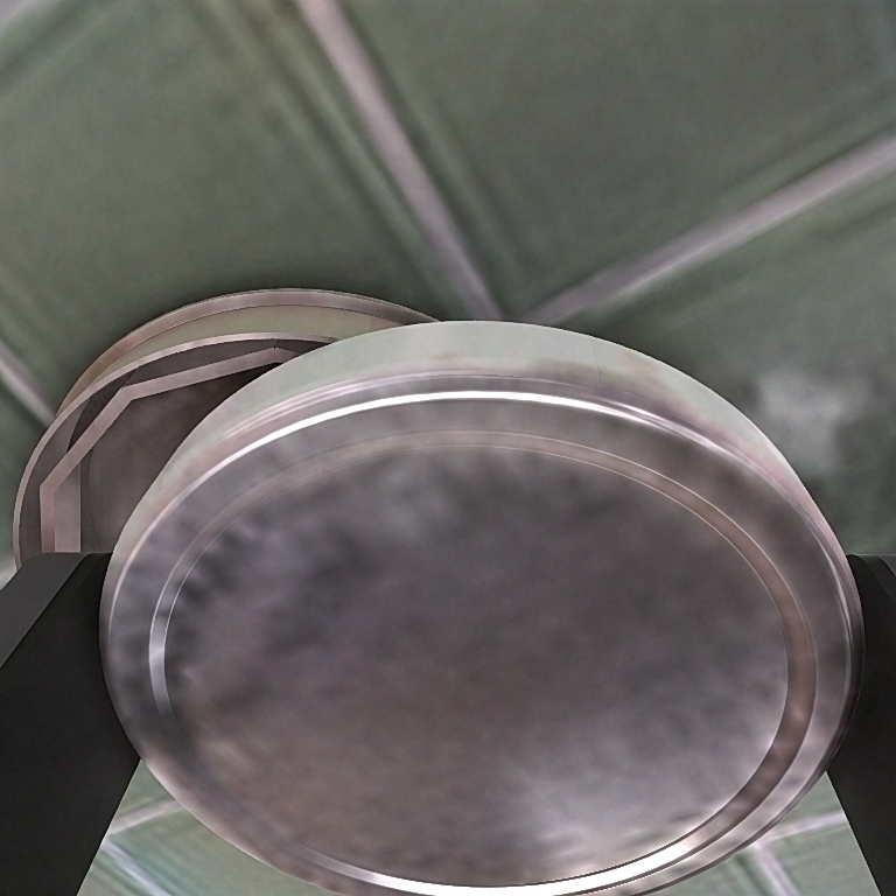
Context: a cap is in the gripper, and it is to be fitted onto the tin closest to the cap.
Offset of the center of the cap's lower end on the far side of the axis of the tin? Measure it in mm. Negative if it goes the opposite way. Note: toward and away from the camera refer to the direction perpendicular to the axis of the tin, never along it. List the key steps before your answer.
Leading end at [473, 640], tin at [310, 604]
Gap along the axis ≈ 7.8 mm
Pushed straight on, it lands at [474, 587]
Its miss has a component of 39.0 px closer to the camera
Scale that way ≈ 7.0 px/mm
Offset = 39.0 / 7.0 = 5.6 mm
Answer: -5.6

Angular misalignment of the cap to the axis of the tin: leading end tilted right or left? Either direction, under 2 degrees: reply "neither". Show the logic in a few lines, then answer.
Leading end at [473, 640]
10 mm back along its center line: [471, 723]
If it were straight, that would be at [473, 723]
The difference has a component of 2.0 px left
At about 11.43 px/mm, that's 2.0 / 11.43 = 0.2 mm
Its tail end leans asin(0.2 / 10) = 1° that way, so its leading end points right
Answer: neither

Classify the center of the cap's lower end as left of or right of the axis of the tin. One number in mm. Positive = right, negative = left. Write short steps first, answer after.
Leading end at [473, 640], tin at [310, 604]
Gap along the axis ≈ 7.8 mm
Pushed straight on, it lands at [474, 587]
Its miss has a component of 160.0 px right
Scale that way ≈ 9.22 px/mm
Offset = 160.0 / 9.22 = 17.4 mm
Answer: +17.4

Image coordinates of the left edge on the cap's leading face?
[134, 591]

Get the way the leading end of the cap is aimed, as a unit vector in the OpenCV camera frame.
[0.05, -0.50, 0.86]

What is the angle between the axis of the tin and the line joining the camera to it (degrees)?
44
